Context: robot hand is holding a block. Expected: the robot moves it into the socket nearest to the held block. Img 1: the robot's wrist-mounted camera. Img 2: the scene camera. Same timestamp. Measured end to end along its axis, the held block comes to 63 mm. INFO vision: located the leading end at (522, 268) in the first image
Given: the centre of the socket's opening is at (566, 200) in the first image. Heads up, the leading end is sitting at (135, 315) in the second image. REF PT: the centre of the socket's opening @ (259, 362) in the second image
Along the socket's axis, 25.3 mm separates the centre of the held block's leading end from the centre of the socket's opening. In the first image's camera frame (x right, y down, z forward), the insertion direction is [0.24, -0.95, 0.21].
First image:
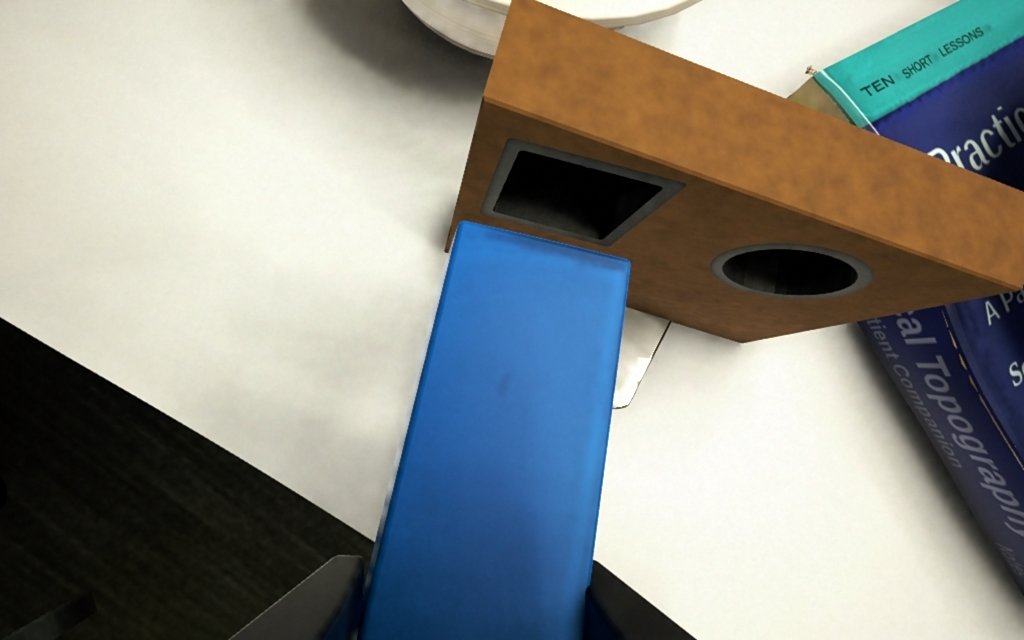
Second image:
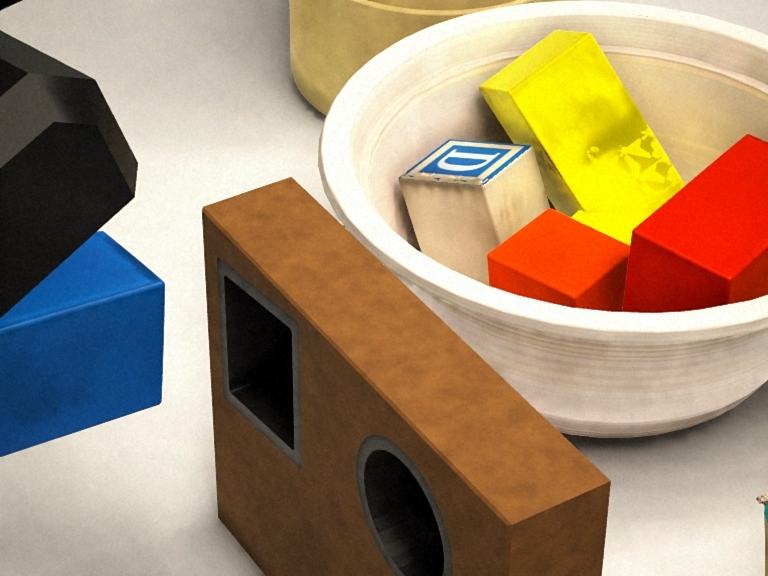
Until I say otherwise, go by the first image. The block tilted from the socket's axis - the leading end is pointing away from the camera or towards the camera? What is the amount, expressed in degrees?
away, 4°
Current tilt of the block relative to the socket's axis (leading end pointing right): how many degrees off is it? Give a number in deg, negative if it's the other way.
-3
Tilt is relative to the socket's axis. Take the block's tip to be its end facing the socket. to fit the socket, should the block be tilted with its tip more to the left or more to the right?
right
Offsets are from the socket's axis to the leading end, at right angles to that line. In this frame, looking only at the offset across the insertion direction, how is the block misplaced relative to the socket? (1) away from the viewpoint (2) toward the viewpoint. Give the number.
2
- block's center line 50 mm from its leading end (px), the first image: (465, 545)
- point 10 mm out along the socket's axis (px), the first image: (557, 239)
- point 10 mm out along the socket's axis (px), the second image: (219, 377)
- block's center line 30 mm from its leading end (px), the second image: (8, 354)
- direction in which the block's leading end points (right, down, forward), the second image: [0.82, -0.26, 0.50]
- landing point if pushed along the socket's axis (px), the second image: (237, 279)
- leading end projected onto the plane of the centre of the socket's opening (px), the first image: (551, 153)
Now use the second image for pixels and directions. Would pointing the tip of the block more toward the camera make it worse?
No
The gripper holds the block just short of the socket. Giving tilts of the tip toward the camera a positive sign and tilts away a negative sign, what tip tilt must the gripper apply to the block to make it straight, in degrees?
+5°
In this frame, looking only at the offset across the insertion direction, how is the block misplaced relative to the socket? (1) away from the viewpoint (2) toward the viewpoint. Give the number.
2
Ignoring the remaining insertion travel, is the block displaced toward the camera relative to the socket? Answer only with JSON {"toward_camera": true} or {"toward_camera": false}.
{"toward_camera": true}
